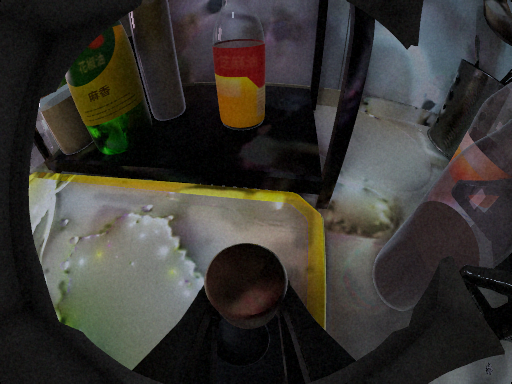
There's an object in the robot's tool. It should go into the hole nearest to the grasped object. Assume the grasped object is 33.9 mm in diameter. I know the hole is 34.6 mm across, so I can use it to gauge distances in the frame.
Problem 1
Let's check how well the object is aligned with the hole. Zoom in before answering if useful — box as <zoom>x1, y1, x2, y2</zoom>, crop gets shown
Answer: <zoom>150, 194, 340, 384</zoom>
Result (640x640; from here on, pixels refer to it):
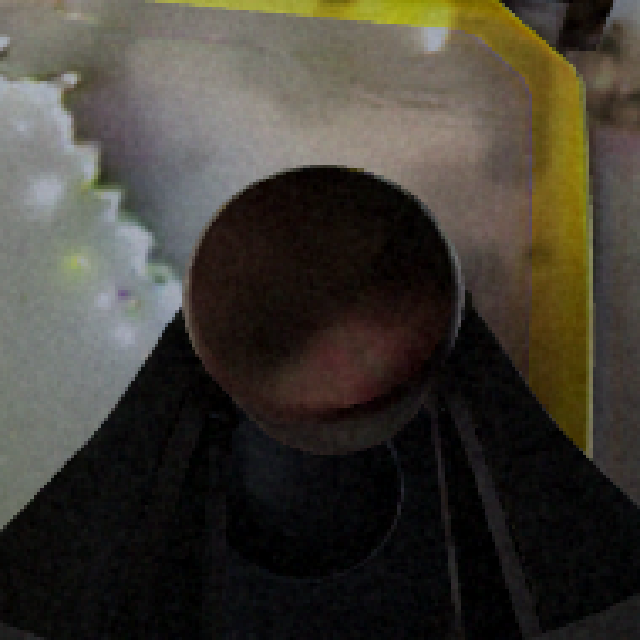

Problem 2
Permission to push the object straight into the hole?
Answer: Not yet. Shift the object 5.6 mm left and 21.8 mm down in the image. Then push it straight in.

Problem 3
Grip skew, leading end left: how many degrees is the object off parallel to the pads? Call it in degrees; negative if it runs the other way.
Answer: 0

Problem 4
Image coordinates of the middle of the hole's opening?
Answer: (297,485)

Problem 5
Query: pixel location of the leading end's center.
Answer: (331,355)

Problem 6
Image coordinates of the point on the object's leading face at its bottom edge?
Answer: (330,455)

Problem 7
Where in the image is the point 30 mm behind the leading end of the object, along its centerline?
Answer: (324,304)

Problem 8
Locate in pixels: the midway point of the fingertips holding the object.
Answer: (327,320)

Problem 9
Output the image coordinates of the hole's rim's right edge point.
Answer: (403,485)

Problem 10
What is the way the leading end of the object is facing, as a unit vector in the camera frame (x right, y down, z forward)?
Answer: [0.00, 0.66, 0.75]

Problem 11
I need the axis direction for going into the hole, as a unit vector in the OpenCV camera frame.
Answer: [0.01, 0.66, 0.75]

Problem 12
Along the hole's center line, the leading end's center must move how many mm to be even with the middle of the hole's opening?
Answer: Unclear when looking along the axis: probably 3 to 17 mm. A look from the side would help.

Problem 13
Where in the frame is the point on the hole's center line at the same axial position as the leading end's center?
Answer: (293,483)

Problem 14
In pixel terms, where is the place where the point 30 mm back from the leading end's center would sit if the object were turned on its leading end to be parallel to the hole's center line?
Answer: (320,304)

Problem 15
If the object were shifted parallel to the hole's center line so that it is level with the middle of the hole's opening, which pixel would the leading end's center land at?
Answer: (333,364)
